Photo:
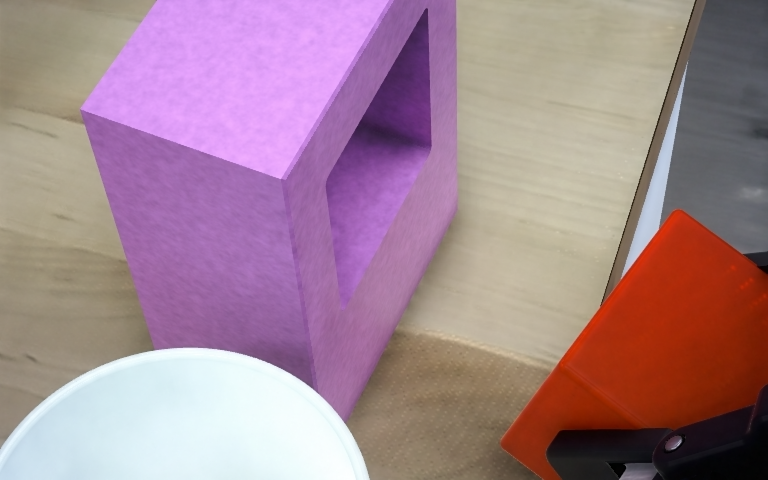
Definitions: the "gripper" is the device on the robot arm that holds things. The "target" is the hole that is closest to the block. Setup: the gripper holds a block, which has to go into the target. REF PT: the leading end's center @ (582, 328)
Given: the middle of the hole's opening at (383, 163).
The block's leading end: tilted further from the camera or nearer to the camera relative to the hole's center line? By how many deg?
7° nearer
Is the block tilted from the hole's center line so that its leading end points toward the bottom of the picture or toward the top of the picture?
Up
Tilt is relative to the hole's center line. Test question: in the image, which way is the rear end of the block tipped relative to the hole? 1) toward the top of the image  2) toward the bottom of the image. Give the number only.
2
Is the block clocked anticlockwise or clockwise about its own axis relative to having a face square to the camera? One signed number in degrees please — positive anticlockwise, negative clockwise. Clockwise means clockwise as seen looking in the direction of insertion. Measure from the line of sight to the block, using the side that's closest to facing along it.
-31
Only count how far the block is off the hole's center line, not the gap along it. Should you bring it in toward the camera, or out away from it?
In toward the camera
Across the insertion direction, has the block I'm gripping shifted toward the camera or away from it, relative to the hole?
It has shifted away from the camera.
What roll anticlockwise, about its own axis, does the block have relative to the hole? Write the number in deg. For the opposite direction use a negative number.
-1
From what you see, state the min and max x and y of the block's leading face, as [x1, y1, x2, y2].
[495, 202, 675, 446]
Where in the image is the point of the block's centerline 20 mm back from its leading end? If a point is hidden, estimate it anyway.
(652, 379)
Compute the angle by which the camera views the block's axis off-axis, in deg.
89
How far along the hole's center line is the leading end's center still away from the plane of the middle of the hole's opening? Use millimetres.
55.1 mm
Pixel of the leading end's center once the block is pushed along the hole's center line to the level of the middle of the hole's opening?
(369, 252)
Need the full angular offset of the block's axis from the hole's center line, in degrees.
18
